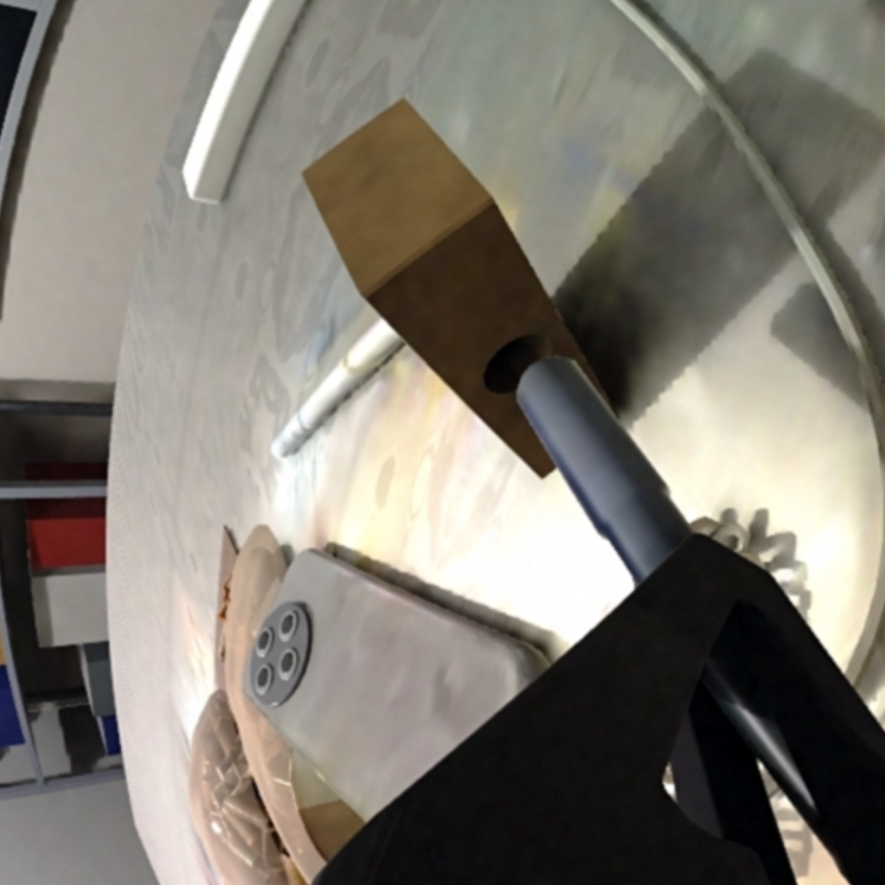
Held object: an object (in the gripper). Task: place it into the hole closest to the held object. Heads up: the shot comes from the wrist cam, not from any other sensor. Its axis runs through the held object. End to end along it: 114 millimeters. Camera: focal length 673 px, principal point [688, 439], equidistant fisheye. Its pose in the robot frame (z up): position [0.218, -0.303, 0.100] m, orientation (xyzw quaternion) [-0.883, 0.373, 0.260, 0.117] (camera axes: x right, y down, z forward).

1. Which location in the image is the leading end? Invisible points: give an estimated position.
[543, 376]

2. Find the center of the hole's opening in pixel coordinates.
[518, 364]

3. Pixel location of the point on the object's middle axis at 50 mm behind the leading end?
[687, 588]

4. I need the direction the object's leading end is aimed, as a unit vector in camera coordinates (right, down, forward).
[-0.54, -0.67, 0.50]

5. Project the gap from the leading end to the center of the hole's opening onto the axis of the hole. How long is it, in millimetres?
8.5 mm

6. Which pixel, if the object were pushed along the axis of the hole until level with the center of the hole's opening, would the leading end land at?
[522, 348]

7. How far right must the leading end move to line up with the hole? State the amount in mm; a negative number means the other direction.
-2.5

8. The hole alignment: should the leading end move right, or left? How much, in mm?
left, 2.5 mm

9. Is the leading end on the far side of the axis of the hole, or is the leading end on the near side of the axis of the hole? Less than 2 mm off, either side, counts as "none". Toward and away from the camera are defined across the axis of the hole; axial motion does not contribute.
near side

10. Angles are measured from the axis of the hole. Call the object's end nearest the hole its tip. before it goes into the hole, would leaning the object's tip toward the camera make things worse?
no

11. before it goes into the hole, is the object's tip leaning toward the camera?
no

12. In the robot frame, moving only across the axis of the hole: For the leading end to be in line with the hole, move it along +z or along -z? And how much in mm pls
-z, 1.6 mm

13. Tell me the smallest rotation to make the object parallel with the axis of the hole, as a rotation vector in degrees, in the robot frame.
[7, 0, -1]

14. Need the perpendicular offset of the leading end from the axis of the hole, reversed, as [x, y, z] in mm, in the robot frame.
[-3.9, 0.0, -1.6]
